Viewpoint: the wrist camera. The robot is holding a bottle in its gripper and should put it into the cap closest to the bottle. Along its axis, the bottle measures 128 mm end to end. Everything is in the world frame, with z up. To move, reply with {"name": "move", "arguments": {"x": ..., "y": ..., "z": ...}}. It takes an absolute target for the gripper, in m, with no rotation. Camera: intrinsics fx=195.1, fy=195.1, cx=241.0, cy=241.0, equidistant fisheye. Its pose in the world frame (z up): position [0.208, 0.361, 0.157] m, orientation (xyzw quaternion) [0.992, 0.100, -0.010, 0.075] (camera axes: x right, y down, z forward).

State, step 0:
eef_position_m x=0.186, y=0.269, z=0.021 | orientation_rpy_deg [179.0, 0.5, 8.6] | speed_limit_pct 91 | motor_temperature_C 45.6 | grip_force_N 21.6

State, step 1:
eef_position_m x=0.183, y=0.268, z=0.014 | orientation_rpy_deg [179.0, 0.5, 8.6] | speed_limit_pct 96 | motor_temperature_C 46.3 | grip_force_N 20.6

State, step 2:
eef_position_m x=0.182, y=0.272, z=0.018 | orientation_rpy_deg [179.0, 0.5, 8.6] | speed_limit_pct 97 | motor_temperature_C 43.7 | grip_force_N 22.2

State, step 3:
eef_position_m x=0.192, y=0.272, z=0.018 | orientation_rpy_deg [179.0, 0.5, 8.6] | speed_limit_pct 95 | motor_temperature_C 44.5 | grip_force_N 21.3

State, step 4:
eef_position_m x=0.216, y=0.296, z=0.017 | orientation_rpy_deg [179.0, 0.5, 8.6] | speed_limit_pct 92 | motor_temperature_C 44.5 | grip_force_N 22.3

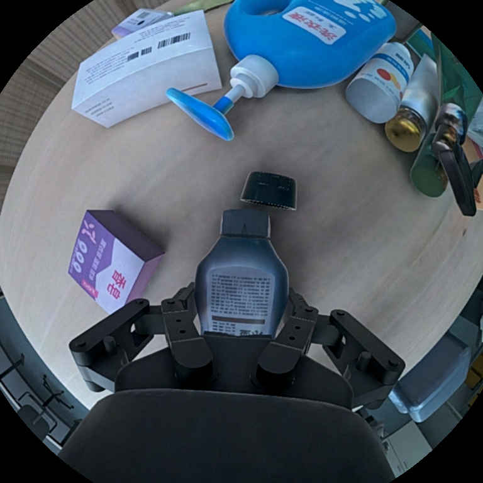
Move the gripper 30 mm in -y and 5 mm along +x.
{"name": "move", "arguments": {"x": 0.221, "y": 0.266, "z": 0.017}}
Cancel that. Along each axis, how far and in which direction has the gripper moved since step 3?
x=0.024, y=0.024, z=-0.001
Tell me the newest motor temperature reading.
44.5 C
